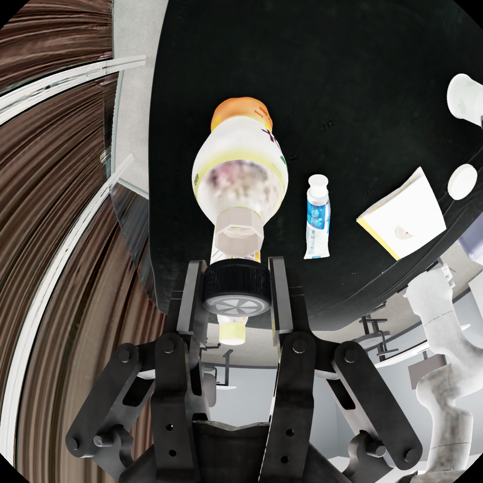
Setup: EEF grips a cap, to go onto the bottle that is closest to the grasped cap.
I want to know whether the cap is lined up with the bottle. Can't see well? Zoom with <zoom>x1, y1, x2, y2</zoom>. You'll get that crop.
<zoom>150, 160, 310, 320</zoom>
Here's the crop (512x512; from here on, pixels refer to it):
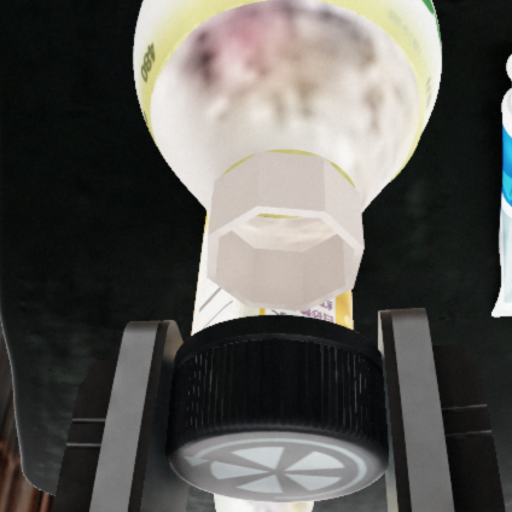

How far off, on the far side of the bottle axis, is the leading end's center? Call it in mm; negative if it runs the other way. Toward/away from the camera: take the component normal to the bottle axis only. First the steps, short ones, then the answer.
Leading end at [279, 371], bottle at [283, 263]
Gap along the axis ≈ 16.1 mm
Pushed straight on, it lands at [281, 287]
Its miss has a component of 24.5 px to the far side
Scale that way ≈ 4.02 px/mm
Offset = 24.5 / 4.02 = 6.1 mm
Answer: 6.1

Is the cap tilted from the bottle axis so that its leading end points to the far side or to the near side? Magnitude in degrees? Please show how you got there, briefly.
Leading end at [279, 371]
10 mm back along its center line: [278, 432]
If it were straight, that would be at [277, 429]
The difference has a component of 2.4 px to the far side
At about 3.23 px/mm, that's 2.4 / 3.23 = 0.7 mm
Its rear end leans asin(0.7 / 10) = 4° that way, so its leading end points to the near side
Answer: Near side, 4 deg

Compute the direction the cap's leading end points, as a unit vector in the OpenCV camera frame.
[0.01, -0.80, 0.61]
